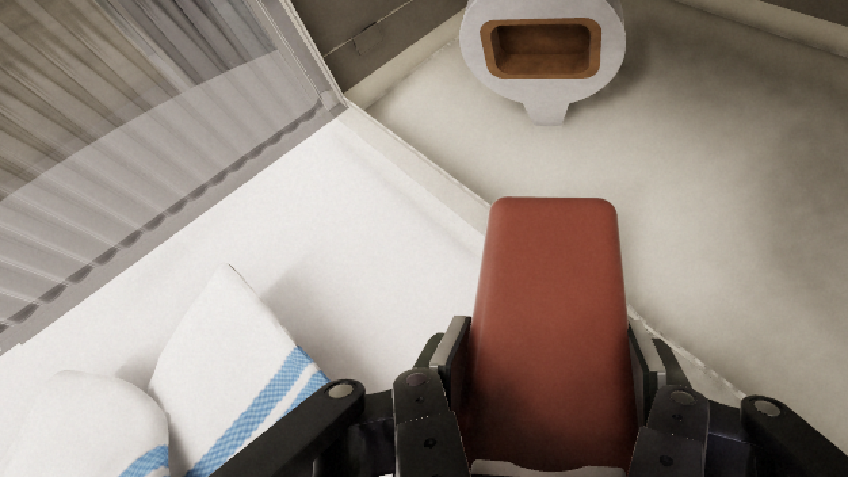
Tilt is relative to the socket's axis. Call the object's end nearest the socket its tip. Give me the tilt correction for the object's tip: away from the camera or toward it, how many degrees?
Toward the camera, 6°

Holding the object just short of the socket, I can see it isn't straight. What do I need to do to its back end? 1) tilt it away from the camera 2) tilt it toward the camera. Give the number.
1

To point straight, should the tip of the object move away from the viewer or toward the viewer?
toward

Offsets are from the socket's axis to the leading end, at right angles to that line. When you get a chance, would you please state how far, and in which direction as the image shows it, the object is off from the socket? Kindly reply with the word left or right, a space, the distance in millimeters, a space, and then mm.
right 13 mm

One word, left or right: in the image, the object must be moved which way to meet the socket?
left

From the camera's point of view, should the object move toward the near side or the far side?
Toward the near side.

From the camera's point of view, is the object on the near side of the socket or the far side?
The far side.

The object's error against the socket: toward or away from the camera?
Away
